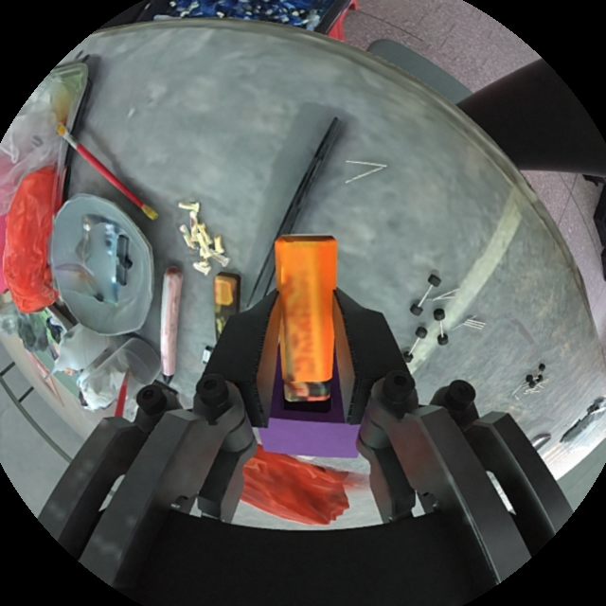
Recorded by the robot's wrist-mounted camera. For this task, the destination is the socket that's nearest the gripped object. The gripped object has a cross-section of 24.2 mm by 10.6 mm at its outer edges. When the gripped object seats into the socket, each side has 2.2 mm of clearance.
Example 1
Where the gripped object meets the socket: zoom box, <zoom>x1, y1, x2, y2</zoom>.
<zoom>180, 250, 400, 470</zoom>
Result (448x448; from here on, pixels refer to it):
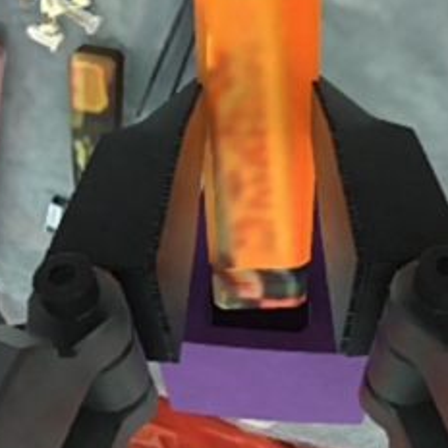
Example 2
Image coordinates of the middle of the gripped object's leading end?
[259, 299]
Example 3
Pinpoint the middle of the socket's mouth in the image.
[256, 308]
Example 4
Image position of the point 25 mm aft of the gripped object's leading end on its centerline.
[259, 221]
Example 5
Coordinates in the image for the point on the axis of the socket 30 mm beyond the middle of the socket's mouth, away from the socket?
[256, 223]
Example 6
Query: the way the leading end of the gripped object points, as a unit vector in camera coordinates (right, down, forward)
[0.01, 0.94, 0.35]
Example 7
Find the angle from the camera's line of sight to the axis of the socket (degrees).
40
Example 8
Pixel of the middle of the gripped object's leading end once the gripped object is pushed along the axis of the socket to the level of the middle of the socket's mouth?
[259, 306]
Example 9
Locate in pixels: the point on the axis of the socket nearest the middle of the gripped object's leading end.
[256, 300]
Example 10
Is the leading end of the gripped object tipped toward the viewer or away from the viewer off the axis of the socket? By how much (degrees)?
6 degrees toward
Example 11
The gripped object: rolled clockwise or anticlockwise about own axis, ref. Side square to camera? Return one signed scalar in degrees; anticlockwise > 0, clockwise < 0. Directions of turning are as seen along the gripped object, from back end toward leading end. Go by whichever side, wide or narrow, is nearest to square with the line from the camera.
+2
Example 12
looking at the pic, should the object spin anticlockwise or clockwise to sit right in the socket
clockwise
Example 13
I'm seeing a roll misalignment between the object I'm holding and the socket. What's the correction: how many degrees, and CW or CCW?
8° CW
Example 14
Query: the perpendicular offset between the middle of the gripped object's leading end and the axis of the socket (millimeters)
1
